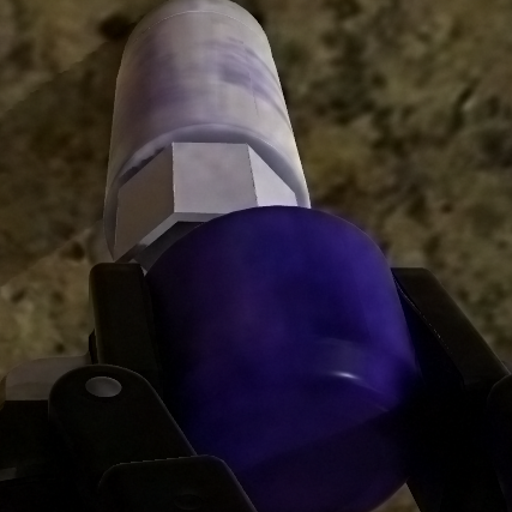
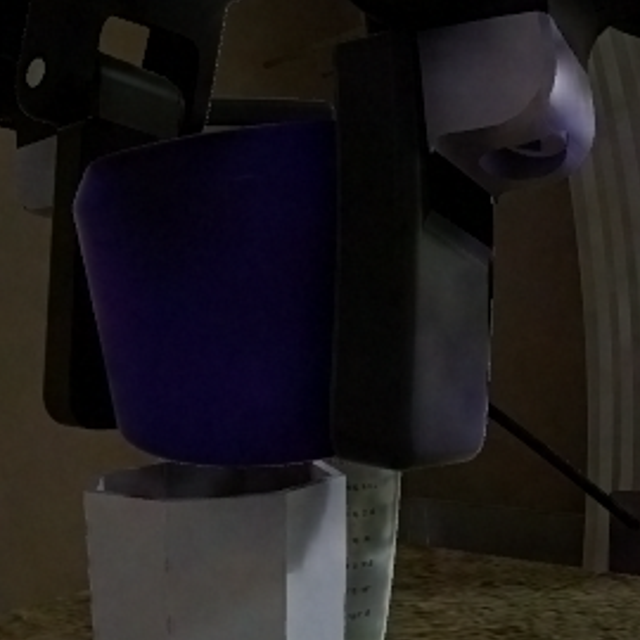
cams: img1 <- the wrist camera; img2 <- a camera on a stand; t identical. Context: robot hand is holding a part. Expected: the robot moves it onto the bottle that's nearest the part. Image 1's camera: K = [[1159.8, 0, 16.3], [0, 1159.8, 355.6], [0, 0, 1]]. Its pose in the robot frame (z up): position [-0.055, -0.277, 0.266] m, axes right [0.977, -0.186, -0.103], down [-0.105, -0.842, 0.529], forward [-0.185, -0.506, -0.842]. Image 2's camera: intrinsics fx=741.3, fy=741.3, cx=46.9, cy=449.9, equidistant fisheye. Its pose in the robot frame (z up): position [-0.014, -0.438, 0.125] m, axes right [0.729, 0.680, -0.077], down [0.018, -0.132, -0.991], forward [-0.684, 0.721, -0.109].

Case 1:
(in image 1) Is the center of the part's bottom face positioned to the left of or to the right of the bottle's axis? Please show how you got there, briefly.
Leading end at [260, 300], bottle at [210, 302]
Gap along the axis ≈ 6.7 mm
Pushed straight on, it lands at [256, 278]
Its miss has a component of 49.2 px right
Scale that way ≈ 6.81 px/mm
Offset = 49.2 / 6.81 = 7.2 mm
So: right
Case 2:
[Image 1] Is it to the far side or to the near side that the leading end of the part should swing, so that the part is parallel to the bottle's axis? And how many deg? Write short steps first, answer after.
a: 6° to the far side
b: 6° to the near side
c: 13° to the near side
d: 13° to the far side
If it were straight, the part would be seen about 30° from end-on
It's seen about 43° from end-on
Its rear end leans 43 - 30 = 13° to the far side, so its leading end points to the near side
So: d
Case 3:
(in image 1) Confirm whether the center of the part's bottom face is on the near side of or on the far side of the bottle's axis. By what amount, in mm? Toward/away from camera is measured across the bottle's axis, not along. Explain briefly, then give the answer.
Image 1: leading end at [260, 300], bottle at [210, 302]
Image 2: leading end at [275, 414], bottle at [211, 475]
Let g be the gap along the axis, d the offset away from image 1's camera, and s the offset to the right in image 1
s ≈ 7.2 mm
In image 1 it looks 0.4 mm out along the axis: 0.49 g + 0.87 d - 0.04 s = 0.4
In image 2 it looks 6.5 mm out along the axis: 0.99 g - 0.13 d - 0.08 s = 6.5
Solving: g = 6.8 mm, d = -3.0 mm
So: near side, 3.0 mm
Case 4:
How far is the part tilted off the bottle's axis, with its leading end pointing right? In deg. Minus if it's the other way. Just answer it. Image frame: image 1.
-3
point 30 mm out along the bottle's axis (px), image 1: [218, 416]
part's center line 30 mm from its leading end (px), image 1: [293, 461]
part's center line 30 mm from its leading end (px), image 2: [236, 148]
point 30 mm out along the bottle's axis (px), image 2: [193, 218]
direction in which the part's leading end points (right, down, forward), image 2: [0.20, 0.93, 0.31]
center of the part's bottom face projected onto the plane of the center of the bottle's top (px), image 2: [278, 473]
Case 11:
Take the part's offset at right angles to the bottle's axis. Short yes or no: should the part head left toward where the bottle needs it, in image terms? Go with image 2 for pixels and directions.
Yes
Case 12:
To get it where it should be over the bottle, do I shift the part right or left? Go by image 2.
left
